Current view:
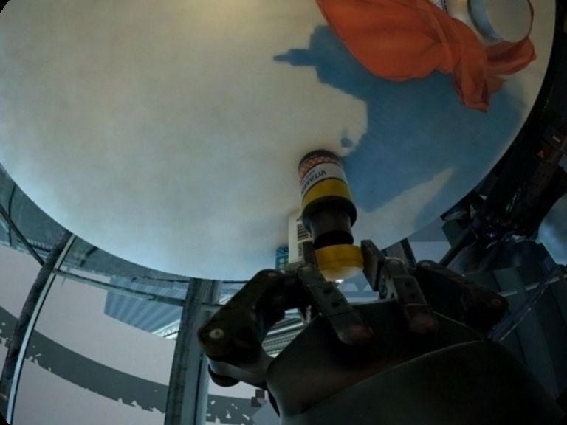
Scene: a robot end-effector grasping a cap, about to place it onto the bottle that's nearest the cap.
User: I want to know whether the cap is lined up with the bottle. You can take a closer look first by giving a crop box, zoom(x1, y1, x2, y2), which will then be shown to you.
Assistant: zoom(260, 210, 360, 310)
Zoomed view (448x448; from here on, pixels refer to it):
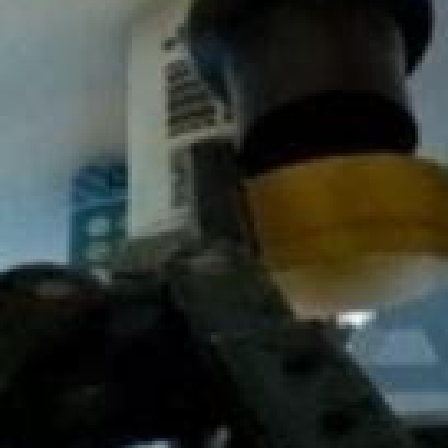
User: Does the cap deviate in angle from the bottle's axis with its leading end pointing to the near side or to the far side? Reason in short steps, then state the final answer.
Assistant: If it were straight, the cap would be seen about 56° from end-on
It's seen about 71° from end-on
Its back end leans 71 - 56 = 15° to the far side, so its leading end points to the near side
Answer: near side
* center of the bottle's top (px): (329, 151)
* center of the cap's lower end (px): (336, 200)
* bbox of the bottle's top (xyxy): [237, 90, 418, 204]
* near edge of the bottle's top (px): (320, 91)
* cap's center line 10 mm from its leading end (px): (343, 258)
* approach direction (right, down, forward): [0.01, -0.70, 0.71]
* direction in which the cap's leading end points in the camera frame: [-0.04, -0.86, 0.50]
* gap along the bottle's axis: 10.0 mm
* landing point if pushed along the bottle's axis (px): (328, 152)
